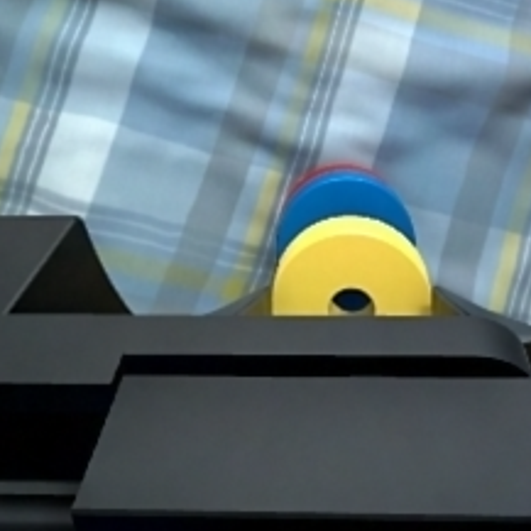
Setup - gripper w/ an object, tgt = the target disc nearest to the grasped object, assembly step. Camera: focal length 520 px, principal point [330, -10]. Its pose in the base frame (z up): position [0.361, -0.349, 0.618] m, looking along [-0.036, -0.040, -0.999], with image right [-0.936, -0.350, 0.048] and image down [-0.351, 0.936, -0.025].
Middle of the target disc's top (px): [346, 248]
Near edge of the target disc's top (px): [335, 178]
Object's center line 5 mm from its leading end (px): [351, 302]
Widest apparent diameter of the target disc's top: 144 px
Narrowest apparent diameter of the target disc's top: 138 px
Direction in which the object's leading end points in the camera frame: [0.03, -0.08, 1.00]
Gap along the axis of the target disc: 16.2 mm
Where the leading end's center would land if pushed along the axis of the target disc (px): [347, 262]
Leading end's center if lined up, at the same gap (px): [351, 275]

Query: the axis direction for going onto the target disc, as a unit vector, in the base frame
[0.00, 0.00, -1.00]

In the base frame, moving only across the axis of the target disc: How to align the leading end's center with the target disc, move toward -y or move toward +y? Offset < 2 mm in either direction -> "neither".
-y

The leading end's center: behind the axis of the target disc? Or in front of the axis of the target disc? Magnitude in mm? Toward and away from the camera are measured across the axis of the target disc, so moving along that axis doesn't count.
4.4 mm behind

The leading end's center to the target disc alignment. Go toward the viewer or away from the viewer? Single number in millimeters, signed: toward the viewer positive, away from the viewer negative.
+4.4

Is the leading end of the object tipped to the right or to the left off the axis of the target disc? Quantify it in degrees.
6° right

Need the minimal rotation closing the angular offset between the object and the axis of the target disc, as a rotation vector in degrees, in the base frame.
[7, -2, 0]

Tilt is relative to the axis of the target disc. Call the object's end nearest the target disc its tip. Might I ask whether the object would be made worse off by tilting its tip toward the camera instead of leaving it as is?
Yes
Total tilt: 7°
